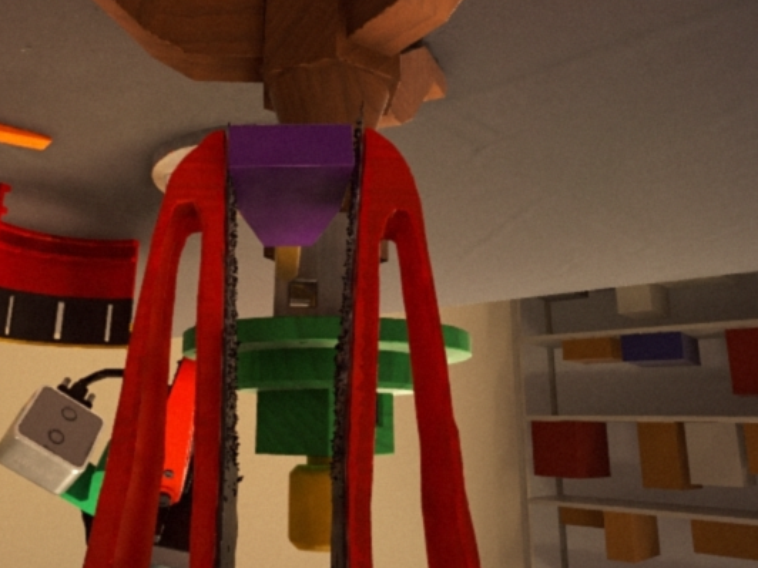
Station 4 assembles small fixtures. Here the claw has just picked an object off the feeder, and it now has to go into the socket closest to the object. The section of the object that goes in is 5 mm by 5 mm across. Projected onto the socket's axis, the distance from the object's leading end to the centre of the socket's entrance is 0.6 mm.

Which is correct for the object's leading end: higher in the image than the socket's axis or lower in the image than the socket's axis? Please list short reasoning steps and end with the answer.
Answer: Leading end at (286, 271), socket at (302, 293)
Gap along the axis ≈ 0.6 mm
Pushed straight in, it lands at (286, 272)
Its miss has a component of 21.0 px up in the image
Scale that way ≈ 4.28 px/mm
Offset = 21.0 / 4.28 = 4.9 mm
=> Higher

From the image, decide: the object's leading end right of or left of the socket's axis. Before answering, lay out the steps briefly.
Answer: Leading end at (286, 271), socket at (302, 293)
Gap along the axis ≈ 0.6 mm
Pushed straight in, it lands at (286, 272)
Its miss has a component of 16.7 px left
Scale that way ≈ 4.36 px/mm
Offset = 16.7 / 4.36 = 3.8 mm
=> Left

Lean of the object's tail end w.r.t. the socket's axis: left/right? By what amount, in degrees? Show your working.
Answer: Leading end at (286, 271)
50 mm back along its center line: (288, 203)
If it were straight, that would be at (294, 205)
The difference has a component of 5.7 px left
At about 6.23 px/mm, that's 5.7 / 6.23 = 0.9 mm
Its tail end leans asin(0.9 / 50) = 1° that way, so its leading end points right
=> Left, 1°
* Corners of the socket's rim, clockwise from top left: (290, 280), (315, 281), (315, 306), (289, 305)
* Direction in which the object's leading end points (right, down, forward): [-0.05, 0.28, 0.96]
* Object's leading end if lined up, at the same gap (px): (302, 292)
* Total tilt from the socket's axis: 1°
